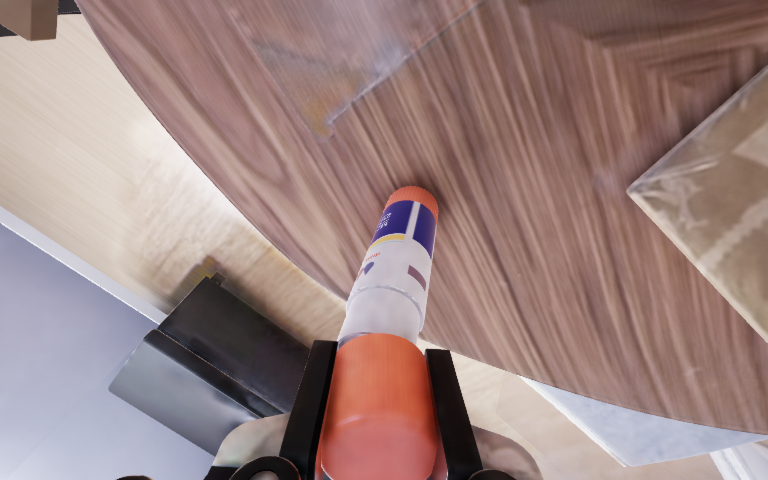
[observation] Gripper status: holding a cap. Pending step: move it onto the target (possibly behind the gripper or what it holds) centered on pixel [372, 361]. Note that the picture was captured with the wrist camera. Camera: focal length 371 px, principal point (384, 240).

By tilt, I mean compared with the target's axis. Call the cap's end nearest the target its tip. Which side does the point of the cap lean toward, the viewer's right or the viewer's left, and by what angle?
The viewer's left, 9.7°
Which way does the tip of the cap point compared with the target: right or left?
Left
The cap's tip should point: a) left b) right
b
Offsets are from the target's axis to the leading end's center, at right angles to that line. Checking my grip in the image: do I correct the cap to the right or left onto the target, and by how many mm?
Left, 2.5 mm
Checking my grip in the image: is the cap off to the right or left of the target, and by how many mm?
Right, 2.5 mm
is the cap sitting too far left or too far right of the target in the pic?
too far right
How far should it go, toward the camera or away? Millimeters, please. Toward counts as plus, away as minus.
-2.8 mm
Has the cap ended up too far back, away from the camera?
No
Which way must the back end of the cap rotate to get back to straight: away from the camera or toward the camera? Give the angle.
Away from the camera, 8.9°
